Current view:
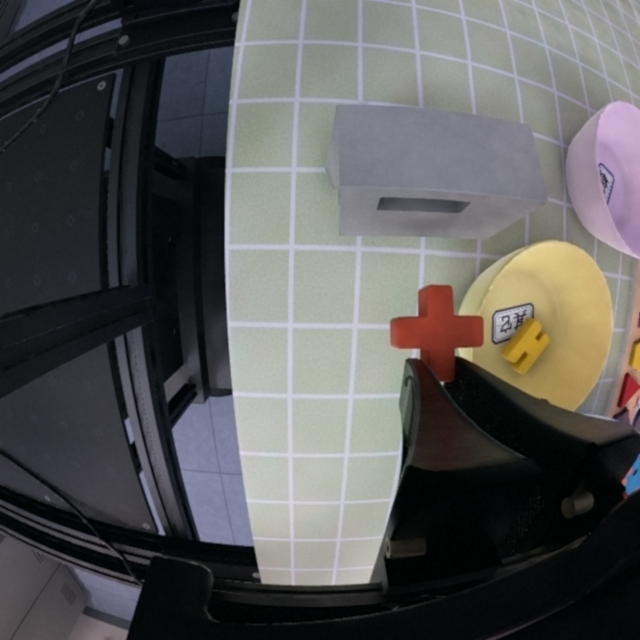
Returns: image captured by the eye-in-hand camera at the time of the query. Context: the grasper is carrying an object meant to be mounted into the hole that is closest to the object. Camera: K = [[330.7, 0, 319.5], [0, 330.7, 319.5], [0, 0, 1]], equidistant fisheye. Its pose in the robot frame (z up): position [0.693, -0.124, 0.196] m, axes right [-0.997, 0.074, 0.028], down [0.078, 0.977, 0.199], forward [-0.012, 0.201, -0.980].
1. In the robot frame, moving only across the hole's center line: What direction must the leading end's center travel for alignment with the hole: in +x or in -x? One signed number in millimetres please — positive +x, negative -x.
5.2
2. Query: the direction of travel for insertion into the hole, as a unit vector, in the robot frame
[-0.07, -0.97, -0.22]
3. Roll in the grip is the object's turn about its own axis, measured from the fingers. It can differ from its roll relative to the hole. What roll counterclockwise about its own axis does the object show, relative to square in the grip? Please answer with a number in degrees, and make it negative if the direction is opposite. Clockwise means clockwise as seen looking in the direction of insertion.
2
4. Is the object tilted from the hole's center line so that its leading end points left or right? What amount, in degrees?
Left, 1°
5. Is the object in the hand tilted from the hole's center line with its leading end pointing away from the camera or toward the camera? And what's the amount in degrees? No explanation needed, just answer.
Away, 1°
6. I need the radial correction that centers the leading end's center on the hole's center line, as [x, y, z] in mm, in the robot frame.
[5.2, -2.2, 7.9]
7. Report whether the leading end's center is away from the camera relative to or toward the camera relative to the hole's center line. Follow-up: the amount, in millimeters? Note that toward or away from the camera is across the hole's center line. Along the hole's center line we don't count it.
Away, 9.5 mm
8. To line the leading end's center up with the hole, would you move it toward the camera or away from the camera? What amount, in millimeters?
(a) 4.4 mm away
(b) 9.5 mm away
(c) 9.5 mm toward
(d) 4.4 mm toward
c
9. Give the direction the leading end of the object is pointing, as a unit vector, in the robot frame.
[-0.06, -0.97, -0.24]
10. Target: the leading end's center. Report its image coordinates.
(434, 286)
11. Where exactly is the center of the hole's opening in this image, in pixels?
(423, 205)
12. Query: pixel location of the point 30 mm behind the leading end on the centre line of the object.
(436, 371)
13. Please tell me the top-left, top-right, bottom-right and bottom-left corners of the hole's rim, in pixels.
(380, 196), (472, 201), (459, 213), (376, 210)
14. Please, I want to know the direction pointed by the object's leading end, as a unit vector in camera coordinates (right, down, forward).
[-0.02, -1.00, 0.04]
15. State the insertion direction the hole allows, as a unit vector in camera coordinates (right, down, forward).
[-0.01, -1.00, 0.02]
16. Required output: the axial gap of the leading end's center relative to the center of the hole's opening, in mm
27.1 mm
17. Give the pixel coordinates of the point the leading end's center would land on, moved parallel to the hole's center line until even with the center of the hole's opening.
(430, 213)
